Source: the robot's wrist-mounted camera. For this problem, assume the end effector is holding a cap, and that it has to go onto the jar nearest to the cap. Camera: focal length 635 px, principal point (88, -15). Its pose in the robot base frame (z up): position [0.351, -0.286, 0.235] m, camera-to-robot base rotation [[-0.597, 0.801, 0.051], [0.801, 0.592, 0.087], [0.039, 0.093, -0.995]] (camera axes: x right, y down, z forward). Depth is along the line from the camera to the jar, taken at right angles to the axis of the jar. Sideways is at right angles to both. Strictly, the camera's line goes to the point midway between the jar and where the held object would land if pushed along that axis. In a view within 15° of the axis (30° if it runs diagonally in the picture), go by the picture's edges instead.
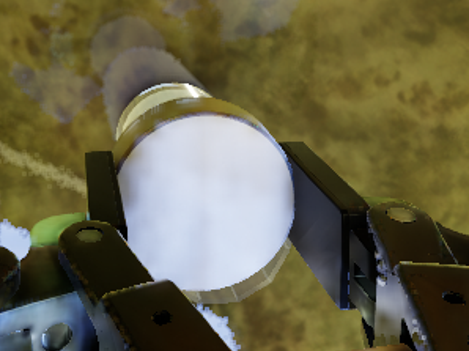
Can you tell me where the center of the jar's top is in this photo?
(218, 234)

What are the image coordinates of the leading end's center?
(193, 181)

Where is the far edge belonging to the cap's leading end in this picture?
(231, 257)

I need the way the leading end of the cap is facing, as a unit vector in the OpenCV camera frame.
[-0.03, -0.09, 1.00]

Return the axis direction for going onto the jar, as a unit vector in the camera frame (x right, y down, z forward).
[-0.04, -0.09, 0.99]

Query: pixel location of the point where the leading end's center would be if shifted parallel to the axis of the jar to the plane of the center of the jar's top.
(191, 177)

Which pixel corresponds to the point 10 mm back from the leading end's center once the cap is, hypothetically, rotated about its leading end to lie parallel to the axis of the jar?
(201, 198)

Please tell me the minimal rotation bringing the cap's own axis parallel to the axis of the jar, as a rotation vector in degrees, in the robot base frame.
[-1, 0, 0]

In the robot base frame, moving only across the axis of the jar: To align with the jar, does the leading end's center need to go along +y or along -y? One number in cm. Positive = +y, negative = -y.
1.5

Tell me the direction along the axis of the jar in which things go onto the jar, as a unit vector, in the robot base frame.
[0.00, 0.00, -1.00]

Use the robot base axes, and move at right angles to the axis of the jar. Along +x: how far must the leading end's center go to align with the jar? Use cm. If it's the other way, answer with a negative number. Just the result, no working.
0.8

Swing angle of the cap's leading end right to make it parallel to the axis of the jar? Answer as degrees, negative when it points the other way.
0

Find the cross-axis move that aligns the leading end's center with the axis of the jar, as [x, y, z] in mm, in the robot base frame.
[7.8, 15.1, 0.0]

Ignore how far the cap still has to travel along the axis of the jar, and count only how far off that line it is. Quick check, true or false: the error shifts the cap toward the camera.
True

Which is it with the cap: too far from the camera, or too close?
Too close to the camera, 17 mm.
